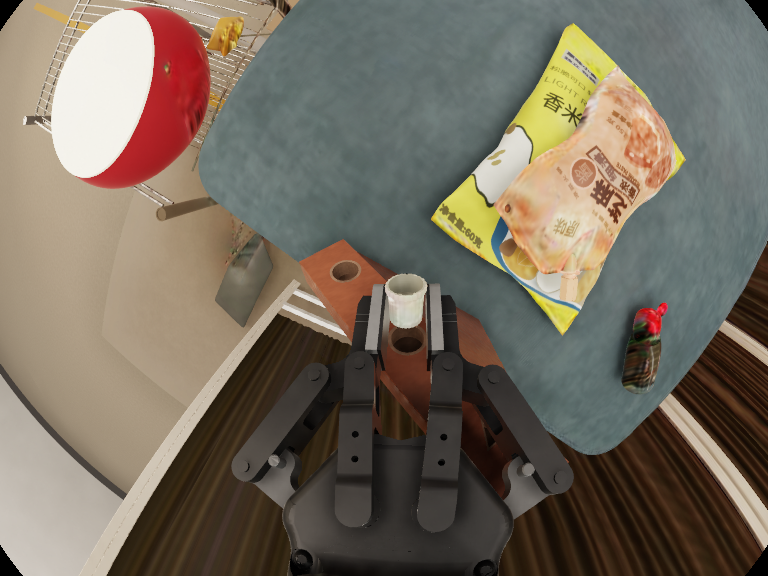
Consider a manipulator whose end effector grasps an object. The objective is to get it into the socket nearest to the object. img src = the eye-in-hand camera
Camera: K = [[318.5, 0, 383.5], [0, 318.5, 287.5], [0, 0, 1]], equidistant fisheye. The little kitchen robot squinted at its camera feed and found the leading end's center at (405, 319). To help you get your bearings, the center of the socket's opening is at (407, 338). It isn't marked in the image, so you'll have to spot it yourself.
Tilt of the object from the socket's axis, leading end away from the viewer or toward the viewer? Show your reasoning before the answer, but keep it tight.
If it were straight, the object would be seen about 36° from end-on
It's seen about 49° from end-on
Its back end leans 49 - 36 = 13° away from the viewer, so its leading end points toward the viewer
Answer: Toward
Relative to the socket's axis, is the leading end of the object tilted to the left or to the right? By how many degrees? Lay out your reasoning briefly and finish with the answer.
Leading end at (405, 319)
20 mm back along its center line: (404, 287)
If it were straight, that would be at (404, 294)
The difference has a component of 1.0 px to the right
At about 2.14 px/mm, that's 1.0 / 2.14 = 0.5 mm
Its back end leans asin(0.5 / 20) = 1° that way, so its leading end points to the left
Answer: 1 degree left
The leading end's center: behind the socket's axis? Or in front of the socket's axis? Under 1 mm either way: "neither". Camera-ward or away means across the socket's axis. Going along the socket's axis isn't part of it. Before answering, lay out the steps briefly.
Leading end at (405, 319), socket at (407, 338)
Gap along the axis ≈ 17.5 mm
Pushed straight in, it lands at (407, 338)
Its miss has a component of 0.4 px away from the viewer
Scale that way ≈ 1.52 px/mm
Offset = 0.4 / 1.52 = 0.3 mm
Answer: neither
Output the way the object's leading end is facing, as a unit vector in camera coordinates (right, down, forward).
[0.07, 0.82, 0.57]
